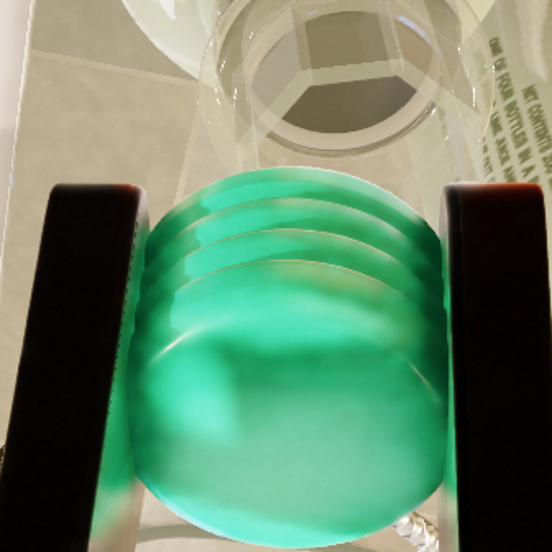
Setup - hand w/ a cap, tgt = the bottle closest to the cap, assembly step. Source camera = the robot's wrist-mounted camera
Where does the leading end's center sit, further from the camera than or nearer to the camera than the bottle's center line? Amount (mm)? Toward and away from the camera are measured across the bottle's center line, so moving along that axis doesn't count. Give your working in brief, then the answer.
Leading end at (294, 291), bottle at (362, 175)
Gap along the axis ≈ 2.7 mm
Pushed straight on, it lands at (292, 274)
Its miss has a component of 88.4 px further from the camera
Scale that way ≈ 10.87 px/mm
Offset = 88.4 / 10.87 = 8.1 mm
Answer: Further, 8.1 mm

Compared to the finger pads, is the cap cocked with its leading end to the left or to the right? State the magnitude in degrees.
Right, 1°

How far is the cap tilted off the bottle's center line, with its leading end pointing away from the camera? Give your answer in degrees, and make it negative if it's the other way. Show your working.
If it were straight, the cap would be seen about 31° from end-on
It's seen about 39° from end-on
Its back end leans 39 - 31 = 8° further from the camera, so its leading end points nearer to the camera
Answer: -8

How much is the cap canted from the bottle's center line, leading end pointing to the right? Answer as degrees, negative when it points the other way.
+6

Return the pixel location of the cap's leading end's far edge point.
(315, 409)

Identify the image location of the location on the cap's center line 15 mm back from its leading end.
(287, 420)

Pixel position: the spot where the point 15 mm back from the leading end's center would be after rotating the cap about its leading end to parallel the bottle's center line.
(305, 396)
